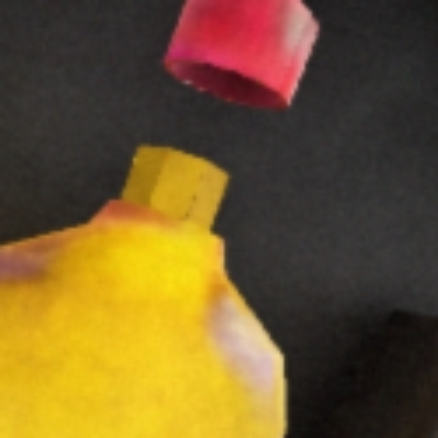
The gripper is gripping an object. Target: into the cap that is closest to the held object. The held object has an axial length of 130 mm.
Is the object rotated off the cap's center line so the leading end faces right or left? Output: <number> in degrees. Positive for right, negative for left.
-3
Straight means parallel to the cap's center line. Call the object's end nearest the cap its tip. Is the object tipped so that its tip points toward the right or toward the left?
Its tip points toward the left.
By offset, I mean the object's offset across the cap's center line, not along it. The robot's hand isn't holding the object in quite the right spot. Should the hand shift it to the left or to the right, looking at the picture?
It should shift it to the right.
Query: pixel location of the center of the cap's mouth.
[225, 83]
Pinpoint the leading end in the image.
[181, 164]
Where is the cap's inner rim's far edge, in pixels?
[220, 95]
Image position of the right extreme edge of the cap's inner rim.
[279, 103]
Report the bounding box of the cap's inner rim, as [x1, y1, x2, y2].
[173, 60, 279, 105]
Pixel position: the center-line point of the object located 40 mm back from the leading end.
[96, 407]
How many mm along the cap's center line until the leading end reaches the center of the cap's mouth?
13.1 mm
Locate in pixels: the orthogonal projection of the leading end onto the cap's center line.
[191, 166]
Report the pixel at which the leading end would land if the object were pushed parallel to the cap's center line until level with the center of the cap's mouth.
[215, 82]
